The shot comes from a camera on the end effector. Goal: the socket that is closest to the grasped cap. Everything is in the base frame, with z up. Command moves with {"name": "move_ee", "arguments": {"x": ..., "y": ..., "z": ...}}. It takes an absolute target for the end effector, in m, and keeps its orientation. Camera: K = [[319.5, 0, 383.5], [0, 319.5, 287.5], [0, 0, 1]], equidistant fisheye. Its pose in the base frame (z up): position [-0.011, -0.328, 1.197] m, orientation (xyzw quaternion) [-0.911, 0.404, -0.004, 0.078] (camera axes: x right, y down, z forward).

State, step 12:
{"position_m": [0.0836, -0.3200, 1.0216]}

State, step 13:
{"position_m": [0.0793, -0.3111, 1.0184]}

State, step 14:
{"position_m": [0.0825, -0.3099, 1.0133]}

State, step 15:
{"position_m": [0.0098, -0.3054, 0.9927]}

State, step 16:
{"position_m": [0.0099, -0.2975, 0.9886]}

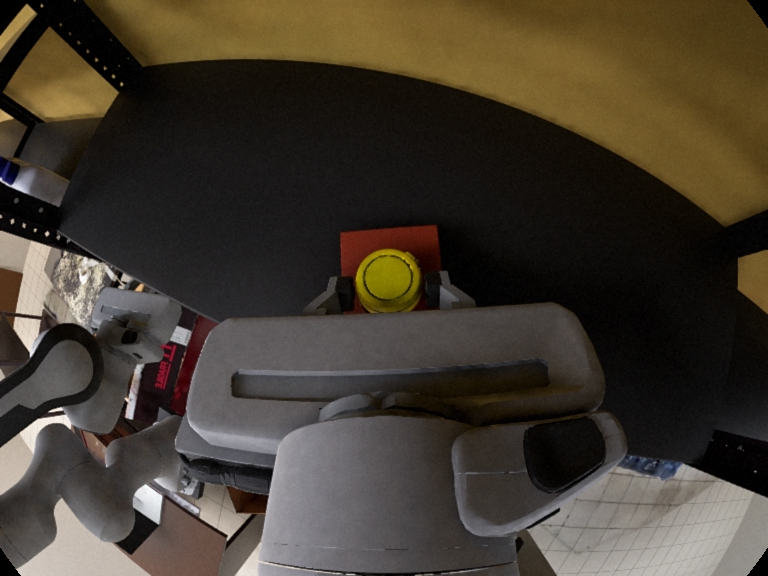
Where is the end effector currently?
[0.0099, -0.2975, 0.9886]

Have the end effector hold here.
{"name": "move_ee", "arguments": {"x": 0.0099, "y": -0.2975, "z": 0.9886}}
